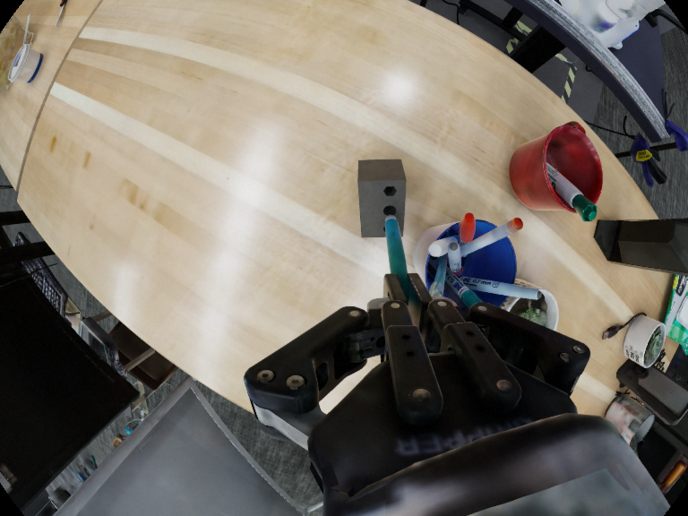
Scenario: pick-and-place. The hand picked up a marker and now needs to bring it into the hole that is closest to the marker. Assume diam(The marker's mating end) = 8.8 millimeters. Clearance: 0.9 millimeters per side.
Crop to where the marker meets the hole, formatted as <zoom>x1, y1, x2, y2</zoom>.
<zoom>340, 170, 440, 270</zoom>
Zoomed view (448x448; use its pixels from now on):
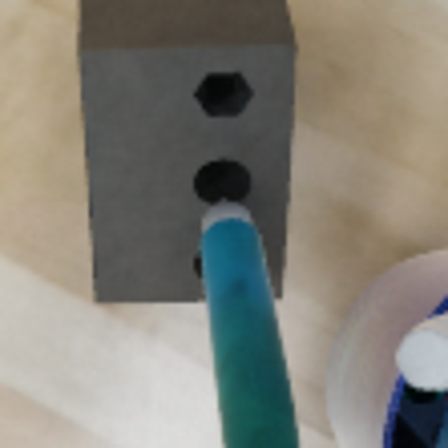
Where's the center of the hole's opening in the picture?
(222, 183)
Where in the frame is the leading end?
(223, 200)
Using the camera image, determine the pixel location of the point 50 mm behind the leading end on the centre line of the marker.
(250, 370)
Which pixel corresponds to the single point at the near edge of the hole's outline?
(220, 159)
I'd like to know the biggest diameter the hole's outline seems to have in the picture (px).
59 px
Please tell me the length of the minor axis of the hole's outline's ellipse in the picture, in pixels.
47 px
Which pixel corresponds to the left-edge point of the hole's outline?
(193, 186)
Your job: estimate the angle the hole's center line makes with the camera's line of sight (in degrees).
37°
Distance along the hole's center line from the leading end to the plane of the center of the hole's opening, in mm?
1.0 mm
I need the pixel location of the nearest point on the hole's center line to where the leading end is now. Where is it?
(223, 186)
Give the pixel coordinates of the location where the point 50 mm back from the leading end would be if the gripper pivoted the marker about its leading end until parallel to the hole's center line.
(243, 401)
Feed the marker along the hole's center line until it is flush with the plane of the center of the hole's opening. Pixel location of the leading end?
(223, 197)
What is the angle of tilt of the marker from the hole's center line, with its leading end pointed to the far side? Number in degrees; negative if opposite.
7
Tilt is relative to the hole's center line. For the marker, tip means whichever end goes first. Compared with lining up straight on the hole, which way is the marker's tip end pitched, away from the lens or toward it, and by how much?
Away from the lens, 7°
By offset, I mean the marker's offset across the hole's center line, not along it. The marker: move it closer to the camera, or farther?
Closer
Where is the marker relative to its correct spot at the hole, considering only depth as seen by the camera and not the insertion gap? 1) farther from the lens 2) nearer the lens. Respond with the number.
1
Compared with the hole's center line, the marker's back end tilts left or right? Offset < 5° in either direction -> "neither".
neither
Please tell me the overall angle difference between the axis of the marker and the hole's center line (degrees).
7°
